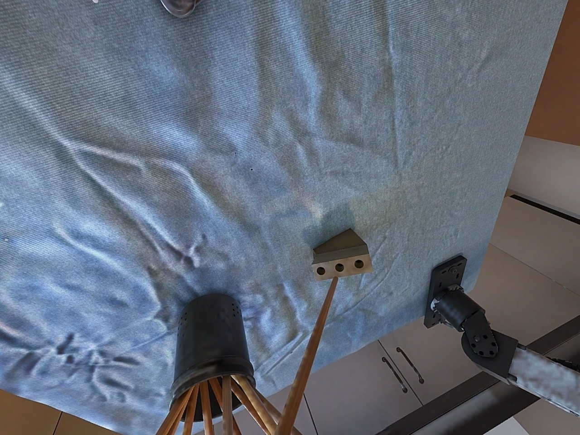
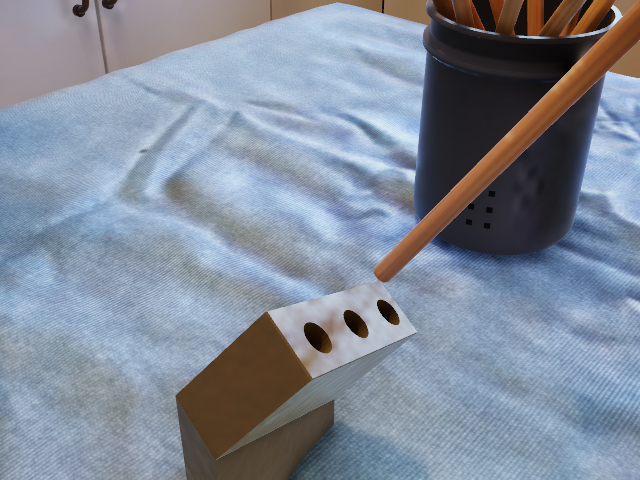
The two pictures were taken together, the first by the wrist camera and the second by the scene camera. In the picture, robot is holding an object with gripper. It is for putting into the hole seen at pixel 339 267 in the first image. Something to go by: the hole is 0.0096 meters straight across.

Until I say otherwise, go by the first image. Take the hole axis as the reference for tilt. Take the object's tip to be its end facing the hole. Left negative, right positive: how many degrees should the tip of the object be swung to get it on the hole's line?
-5°

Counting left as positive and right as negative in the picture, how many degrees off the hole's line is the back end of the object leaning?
5°

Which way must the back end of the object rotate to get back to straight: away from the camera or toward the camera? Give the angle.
Toward the camera, 7°

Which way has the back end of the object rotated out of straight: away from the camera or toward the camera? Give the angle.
Away from the camera, 7°

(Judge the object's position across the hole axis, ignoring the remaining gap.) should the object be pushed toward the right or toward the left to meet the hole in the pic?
toward the right

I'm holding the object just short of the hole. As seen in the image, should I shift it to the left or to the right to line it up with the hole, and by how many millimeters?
To the right, 2 mm

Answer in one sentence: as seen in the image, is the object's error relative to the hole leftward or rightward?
Its error is leftward.

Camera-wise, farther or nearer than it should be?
Farther

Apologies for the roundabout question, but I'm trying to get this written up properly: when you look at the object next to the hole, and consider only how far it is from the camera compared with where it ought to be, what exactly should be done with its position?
Move it closer to the camera
